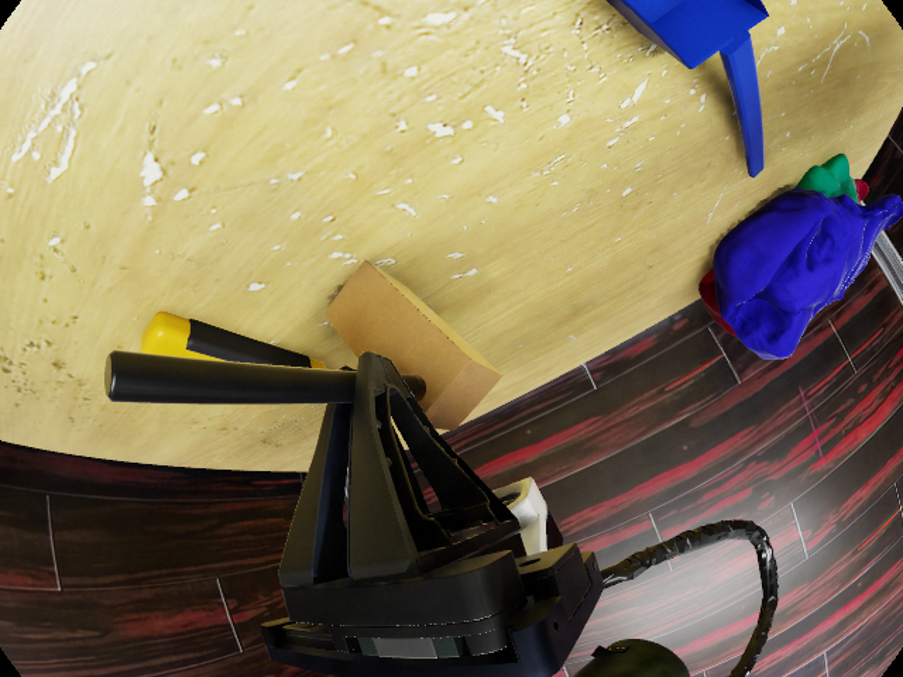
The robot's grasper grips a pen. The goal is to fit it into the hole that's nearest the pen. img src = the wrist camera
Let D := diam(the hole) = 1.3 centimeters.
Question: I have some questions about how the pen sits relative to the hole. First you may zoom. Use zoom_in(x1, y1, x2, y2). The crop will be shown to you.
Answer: zoom_in(350, 310, 500, 460)
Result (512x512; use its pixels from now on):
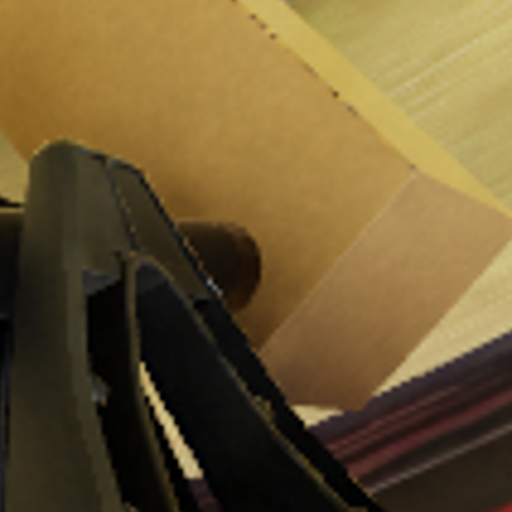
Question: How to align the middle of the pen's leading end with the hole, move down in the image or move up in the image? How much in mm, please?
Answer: 0.5 mm down
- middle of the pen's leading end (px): [209, 264]
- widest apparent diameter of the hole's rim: 100 px
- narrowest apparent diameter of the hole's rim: 84 px
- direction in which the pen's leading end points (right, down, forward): [0.46, 0.11, 0.88]
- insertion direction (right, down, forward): [0.43, 0.25, 0.87]
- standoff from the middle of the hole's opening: 3.6 mm
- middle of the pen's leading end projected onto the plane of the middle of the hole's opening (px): [224, 268]
